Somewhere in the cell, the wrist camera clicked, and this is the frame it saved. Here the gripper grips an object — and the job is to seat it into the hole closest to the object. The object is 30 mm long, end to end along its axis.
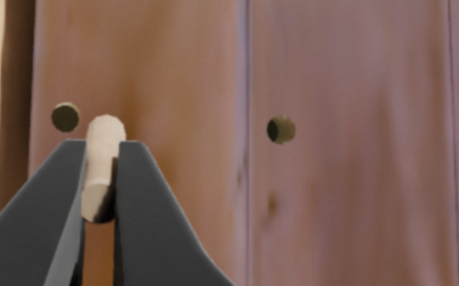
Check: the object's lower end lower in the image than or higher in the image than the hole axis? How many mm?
lower, 3 mm
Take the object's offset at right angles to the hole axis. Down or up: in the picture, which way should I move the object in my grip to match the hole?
up
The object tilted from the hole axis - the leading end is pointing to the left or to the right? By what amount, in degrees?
right, 5.4°
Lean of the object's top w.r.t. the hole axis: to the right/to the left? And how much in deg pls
left, 5.4°
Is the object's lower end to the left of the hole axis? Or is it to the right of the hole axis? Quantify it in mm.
right, 5 mm
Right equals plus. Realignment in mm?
-5 mm
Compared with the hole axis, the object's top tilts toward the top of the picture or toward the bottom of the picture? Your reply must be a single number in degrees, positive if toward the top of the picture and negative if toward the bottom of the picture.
-16.6
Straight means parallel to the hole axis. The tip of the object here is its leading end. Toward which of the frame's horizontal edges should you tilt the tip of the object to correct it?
Toward the bottom edge
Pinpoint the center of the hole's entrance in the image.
(66, 117)
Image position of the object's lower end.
(106, 132)
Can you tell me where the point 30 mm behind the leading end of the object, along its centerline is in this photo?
(99, 203)
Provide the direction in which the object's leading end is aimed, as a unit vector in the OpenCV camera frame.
[-0.04, -0.11, 0.99]
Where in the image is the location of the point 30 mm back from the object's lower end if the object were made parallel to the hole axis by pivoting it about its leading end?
(125, 126)
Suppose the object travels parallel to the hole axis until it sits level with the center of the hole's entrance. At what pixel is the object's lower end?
(93, 136)
